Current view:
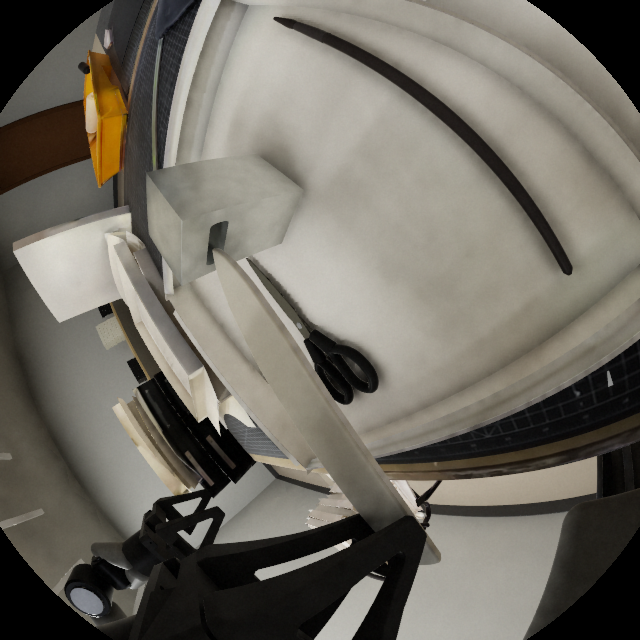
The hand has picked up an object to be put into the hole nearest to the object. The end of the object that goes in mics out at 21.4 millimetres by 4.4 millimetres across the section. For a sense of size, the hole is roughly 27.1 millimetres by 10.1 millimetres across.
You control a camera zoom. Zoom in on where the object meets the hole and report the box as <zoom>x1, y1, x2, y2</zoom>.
<zoom>140, 160, 370, 390</zoom>
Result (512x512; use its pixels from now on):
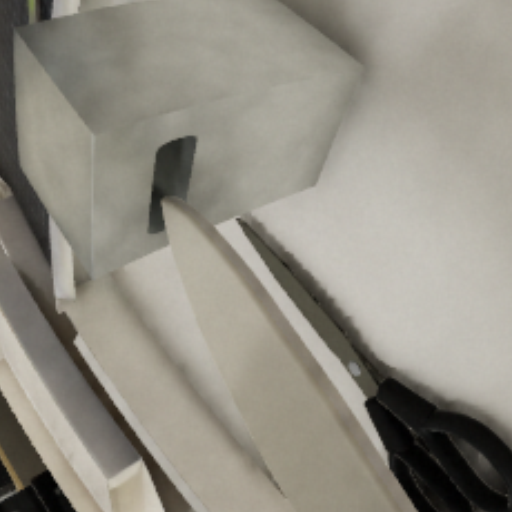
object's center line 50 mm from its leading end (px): (274, 388)
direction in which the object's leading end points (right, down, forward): [-0.54, -0.81, 0.21]
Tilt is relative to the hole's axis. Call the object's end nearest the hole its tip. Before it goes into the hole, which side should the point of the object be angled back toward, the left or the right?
It should be angled back toward the left.
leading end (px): (168, 197)
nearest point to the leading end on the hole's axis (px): (171, 188)
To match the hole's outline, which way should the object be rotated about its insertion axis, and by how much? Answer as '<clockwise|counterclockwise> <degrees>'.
counterclockwise 15
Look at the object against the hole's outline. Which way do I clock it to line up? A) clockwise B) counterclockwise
B
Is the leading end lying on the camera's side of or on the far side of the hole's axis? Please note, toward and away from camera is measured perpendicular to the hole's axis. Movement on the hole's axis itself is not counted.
far side
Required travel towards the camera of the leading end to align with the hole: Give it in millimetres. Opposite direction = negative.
+1.5
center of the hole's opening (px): (170, 187)
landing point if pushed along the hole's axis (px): (167, 195)
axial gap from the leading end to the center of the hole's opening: 0.4 mm
